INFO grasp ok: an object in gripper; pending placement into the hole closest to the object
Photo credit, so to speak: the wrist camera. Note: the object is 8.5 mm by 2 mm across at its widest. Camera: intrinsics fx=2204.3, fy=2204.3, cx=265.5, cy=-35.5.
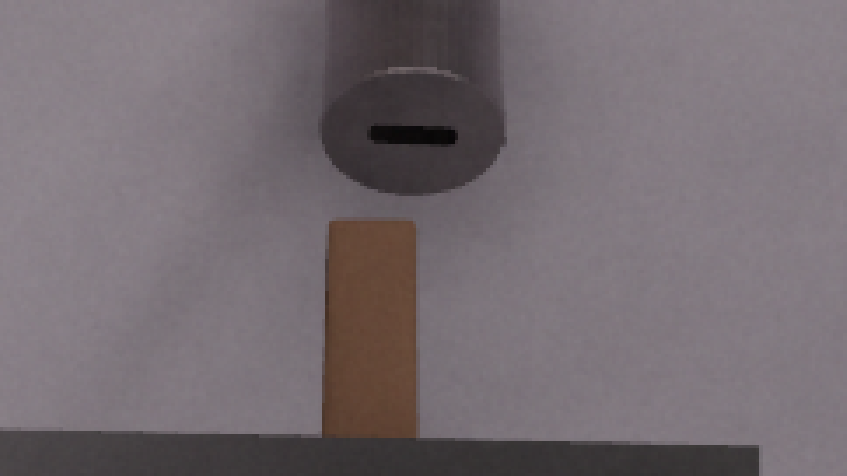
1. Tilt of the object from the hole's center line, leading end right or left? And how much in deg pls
0°

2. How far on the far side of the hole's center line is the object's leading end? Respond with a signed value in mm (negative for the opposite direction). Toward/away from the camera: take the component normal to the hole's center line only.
-5.6
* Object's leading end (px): [372, 222]
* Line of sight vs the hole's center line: 48°
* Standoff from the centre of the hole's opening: 16.4 mm
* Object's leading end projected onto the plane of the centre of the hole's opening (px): [374, 97]
